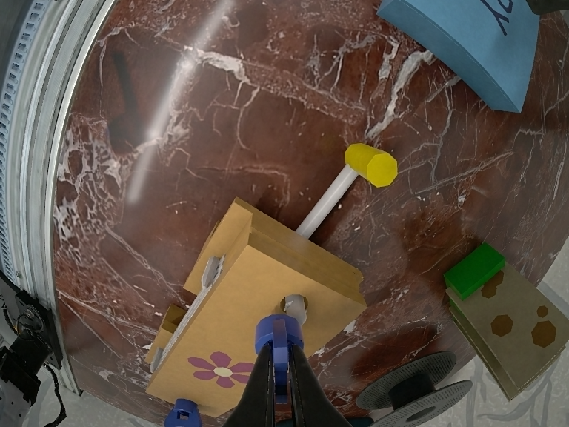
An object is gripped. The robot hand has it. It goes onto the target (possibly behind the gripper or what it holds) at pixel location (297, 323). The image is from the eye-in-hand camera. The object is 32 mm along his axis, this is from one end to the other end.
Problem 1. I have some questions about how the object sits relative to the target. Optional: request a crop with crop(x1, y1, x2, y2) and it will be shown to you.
crop(230, 290, 330, 390)
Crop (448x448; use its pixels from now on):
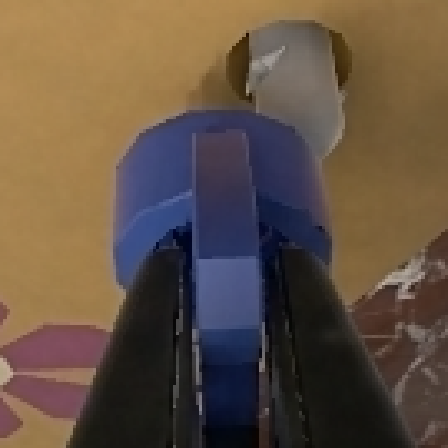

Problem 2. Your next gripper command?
Swing the object's tail end 5° to the far side, pivoting on its leading end. Move the object 9.1 mm right and 2.3 mm to the near side. Then guide it straight on.
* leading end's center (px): [218, 179]
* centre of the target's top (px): [303, 151]
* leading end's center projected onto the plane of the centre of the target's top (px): [218, 172]
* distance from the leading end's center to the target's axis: 9.3 mm
